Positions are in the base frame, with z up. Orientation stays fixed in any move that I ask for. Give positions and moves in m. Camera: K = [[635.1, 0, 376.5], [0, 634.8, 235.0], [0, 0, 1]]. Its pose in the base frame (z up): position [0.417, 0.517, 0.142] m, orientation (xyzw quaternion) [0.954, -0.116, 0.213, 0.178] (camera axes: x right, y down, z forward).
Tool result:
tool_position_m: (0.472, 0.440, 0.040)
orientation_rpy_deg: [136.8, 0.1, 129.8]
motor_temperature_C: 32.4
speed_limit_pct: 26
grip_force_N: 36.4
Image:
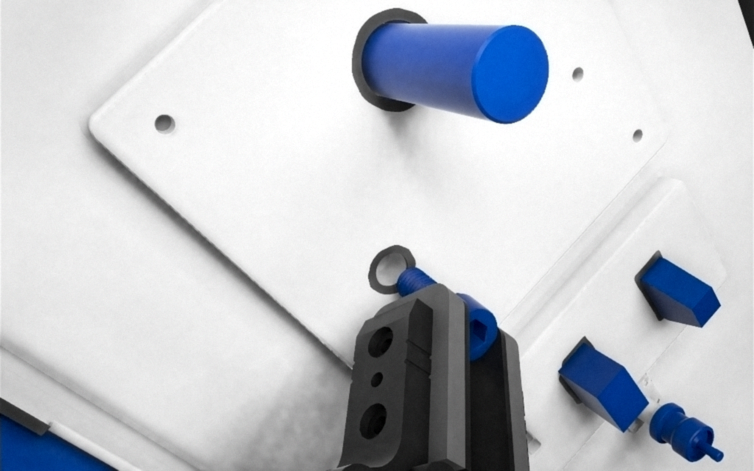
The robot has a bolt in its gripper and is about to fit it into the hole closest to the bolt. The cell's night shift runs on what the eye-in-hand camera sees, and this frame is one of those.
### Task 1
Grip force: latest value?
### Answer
36.4 N
